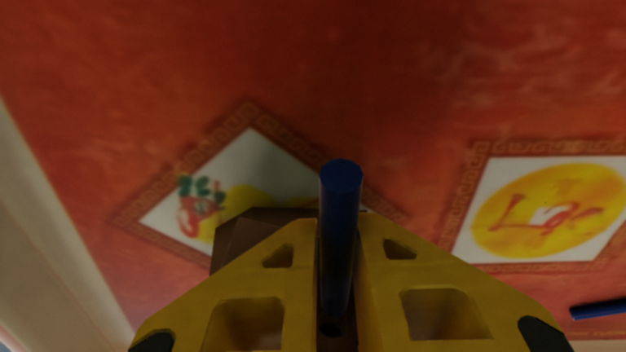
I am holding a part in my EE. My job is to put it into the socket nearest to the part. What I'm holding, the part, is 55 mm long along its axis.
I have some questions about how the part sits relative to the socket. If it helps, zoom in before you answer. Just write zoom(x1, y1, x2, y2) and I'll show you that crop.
zoom(280, 232, 400, 352)
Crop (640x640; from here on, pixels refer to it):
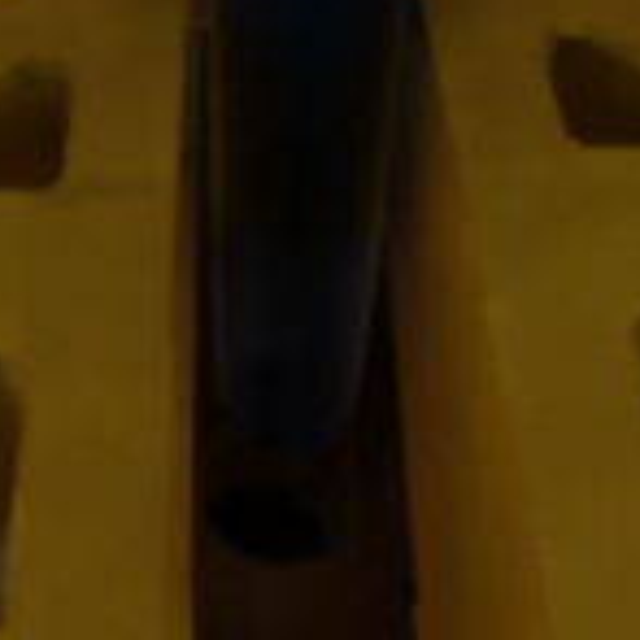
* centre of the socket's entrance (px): (280, 476)
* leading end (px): (288, 388)
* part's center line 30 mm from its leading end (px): (304, 86)
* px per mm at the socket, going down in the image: 21.8
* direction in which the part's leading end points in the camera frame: [0.02, 0.59, 0.80]
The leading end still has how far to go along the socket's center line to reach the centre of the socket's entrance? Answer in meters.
Hard to tell when looking along the axis: about 0.0000 to 0.0050 m. A look from the side would help.
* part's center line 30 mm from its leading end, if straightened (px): (346, 175)
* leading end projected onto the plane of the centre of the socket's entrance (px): (285, 400)
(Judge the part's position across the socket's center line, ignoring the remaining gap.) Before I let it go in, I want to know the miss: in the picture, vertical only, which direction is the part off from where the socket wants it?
Up
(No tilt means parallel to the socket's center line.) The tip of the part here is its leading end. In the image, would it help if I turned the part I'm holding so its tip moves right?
No
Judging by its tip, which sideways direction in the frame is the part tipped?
Right
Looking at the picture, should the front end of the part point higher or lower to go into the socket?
higher
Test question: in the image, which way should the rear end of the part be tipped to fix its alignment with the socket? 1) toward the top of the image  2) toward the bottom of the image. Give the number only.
2
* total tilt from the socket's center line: 7°
